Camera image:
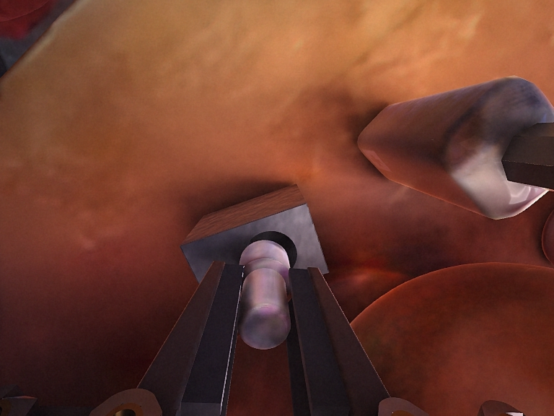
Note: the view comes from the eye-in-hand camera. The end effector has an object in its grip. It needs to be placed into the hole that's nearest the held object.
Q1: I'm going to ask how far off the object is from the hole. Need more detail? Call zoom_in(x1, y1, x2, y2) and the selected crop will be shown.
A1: zoom_in(180, 200, 350, 370)
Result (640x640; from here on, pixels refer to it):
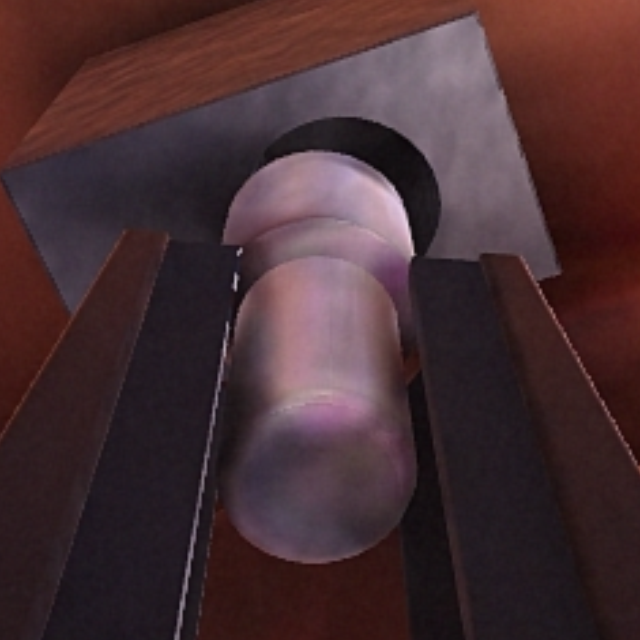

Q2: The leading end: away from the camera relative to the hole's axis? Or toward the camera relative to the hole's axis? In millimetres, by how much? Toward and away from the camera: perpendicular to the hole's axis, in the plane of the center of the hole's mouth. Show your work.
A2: Leading end at (317, 232), hole at (342, 208)
Gap along the axis ≈ 5.4 mm
Pushed straight in, it lands at (318, 213)
Its miss has a component of 4.7 px away from the camera
Scale that way ≈ 6.55 px/mm
Offset = 4.7 / 6.55 = 0.7 mm
So: Away, 0.7 mm

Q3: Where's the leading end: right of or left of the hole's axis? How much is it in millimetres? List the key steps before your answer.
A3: Leading end at (317, 232), hole at (342, 208)
Gap along the axis ≈ 5.4 mm
Pushed straight in, it lands at (318, 213)
Its miss has a component of 24.2 px left
Scale that way ≈ 7.25 px/mm
Offset = 24.2 / 7.25 = 3.3 mm
So: Left, 3.3 mm

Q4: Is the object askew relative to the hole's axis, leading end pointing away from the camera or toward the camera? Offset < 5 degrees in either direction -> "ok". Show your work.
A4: If it were straight, the object would be seen about 29° from end-on
It's seen about 28° from end-on
Its back end leans 29 - 28 = 1° toward the camera, so its leading end points away from the camera
So: ok

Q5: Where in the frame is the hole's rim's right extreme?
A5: (441, 209)

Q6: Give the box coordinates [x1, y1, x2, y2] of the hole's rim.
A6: [243, 116, 440, 295]

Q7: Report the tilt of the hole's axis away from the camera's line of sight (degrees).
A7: 27 degrees

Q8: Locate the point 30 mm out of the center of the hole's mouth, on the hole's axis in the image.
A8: (343, 338)

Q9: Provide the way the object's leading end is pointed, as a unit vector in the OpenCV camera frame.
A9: [-0.05, -0.27, 0.96]

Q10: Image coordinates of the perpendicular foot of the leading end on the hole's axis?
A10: (342, 227)
